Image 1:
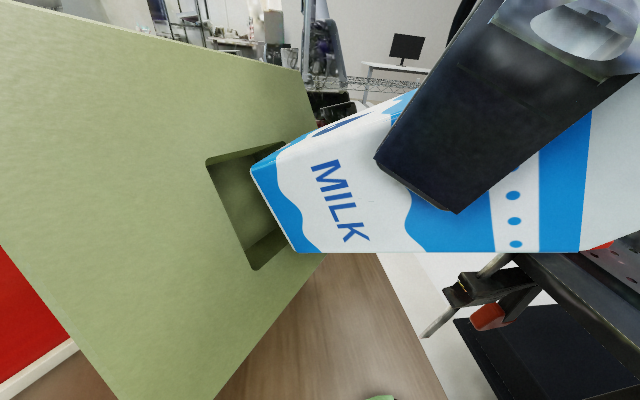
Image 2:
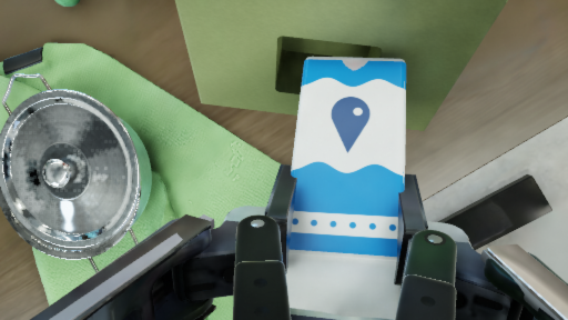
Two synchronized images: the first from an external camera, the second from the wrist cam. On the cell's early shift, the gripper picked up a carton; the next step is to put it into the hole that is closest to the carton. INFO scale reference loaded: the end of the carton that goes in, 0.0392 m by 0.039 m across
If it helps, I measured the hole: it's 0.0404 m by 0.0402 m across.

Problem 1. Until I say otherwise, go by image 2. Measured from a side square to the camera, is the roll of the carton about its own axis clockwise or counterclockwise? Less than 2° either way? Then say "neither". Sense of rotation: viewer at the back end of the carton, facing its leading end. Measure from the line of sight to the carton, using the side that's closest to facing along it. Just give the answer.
counterclockwise
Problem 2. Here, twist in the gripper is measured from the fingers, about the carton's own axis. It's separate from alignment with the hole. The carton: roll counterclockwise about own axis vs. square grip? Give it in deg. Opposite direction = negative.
4
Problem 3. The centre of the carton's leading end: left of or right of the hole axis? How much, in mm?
right, 12.7 mm
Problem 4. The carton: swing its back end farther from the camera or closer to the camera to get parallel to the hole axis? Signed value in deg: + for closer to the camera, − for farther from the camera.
1
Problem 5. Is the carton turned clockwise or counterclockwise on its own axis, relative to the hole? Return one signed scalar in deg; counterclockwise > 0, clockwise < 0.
10
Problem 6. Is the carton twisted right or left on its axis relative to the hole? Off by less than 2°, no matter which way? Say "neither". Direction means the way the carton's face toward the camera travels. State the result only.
left
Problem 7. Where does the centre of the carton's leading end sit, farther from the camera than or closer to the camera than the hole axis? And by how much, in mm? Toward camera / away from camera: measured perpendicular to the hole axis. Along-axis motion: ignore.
farther, 3.2 mm
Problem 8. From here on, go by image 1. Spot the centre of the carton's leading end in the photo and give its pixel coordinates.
(295, 191)
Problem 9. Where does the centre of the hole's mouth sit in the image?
(271, 197)
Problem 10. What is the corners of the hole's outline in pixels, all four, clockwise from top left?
(200, 158), (285, 140), (314, 220), (254, 273)
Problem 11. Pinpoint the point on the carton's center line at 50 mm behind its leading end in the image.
(419, 164)
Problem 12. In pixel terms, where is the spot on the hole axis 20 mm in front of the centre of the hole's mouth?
(312, 188)
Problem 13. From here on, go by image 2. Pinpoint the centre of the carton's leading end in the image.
(353, 81)
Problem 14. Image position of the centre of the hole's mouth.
(324, 71)
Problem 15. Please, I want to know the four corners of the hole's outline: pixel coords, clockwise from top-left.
(276, 34), (383, 47), (363, 102), (275, 91)
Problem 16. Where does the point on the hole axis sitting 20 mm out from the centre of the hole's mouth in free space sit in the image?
(319, 113)
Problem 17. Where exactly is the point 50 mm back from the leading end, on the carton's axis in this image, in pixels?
(346, 195)
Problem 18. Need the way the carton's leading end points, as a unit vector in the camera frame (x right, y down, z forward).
[0.11, -0.91, 0.39]
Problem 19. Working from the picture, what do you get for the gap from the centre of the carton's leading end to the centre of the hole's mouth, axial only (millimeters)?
1.7 mm
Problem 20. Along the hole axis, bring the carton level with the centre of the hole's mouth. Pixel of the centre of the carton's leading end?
(354, 78)
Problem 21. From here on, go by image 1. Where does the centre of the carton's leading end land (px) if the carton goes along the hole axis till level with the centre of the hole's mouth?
(292, 191)
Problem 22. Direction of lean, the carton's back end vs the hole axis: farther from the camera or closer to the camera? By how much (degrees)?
farther, 1°
